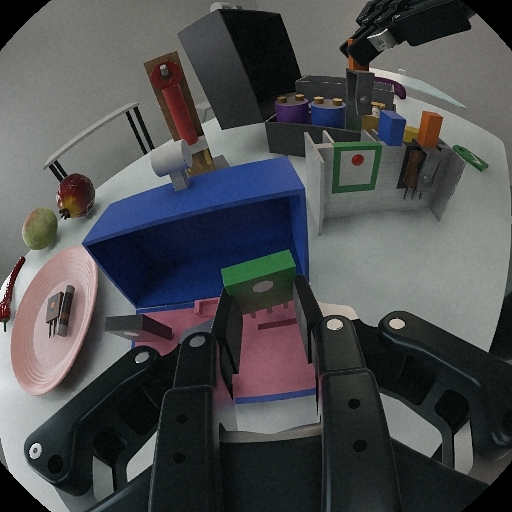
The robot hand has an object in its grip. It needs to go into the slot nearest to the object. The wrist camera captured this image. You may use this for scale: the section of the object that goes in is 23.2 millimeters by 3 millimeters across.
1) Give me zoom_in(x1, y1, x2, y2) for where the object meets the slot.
zoom_in(210, 250, 330, 370)
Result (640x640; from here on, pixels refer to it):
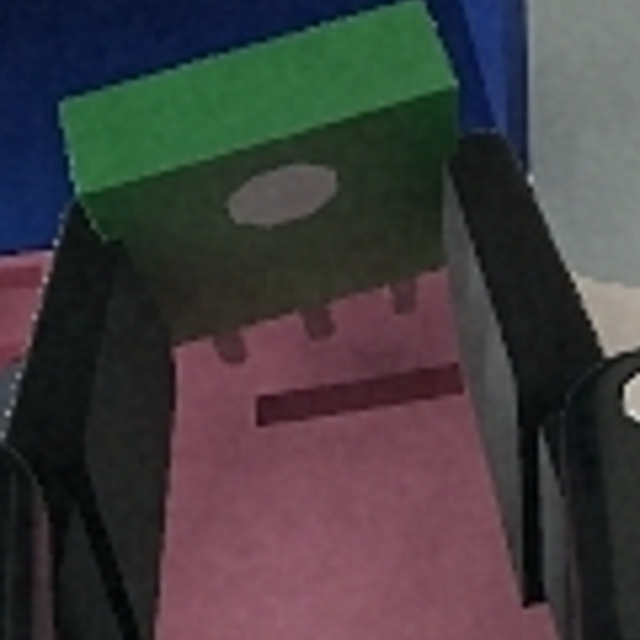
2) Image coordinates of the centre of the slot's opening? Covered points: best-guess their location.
[358, 395]
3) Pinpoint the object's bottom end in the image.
[321, 336]
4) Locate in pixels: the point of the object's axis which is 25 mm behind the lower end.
[297, 249]
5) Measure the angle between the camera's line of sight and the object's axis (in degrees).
21
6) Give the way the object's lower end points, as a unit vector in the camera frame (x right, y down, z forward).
[0.15, 0.56, 0.81]
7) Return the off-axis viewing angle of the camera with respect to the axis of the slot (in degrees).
19
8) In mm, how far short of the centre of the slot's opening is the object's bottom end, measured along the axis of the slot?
6.8 mm
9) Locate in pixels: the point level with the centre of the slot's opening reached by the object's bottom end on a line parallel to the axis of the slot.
[328, 357]
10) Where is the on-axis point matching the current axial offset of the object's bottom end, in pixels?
[353, 376]
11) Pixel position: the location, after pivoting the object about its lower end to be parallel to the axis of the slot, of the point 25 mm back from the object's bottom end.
[291, 243]
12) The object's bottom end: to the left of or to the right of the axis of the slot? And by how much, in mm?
2.1 mm left
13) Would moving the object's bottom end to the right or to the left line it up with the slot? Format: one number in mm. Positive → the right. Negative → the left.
2.1
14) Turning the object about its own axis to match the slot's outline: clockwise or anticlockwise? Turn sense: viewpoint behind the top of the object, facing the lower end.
clockwise
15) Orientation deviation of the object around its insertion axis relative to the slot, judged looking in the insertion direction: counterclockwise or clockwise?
counterclockwise
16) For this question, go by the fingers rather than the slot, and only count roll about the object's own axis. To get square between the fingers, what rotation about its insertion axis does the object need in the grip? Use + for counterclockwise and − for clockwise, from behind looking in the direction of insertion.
-9°
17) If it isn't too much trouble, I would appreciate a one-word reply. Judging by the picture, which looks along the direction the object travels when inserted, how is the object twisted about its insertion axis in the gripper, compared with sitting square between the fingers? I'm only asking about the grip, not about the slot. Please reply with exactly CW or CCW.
CCW
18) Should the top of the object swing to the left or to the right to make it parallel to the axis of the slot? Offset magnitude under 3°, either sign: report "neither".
neither
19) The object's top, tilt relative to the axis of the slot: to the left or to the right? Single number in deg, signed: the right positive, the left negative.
1
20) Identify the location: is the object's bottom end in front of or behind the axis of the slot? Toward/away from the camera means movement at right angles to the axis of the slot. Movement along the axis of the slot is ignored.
behind
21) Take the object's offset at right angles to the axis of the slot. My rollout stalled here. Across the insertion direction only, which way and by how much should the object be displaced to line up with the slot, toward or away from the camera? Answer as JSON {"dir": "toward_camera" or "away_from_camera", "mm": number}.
{"dir": "toward_camera", "mm": 5.9}
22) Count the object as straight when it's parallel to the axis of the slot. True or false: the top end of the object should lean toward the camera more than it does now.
False
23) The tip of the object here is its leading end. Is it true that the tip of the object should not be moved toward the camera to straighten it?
No
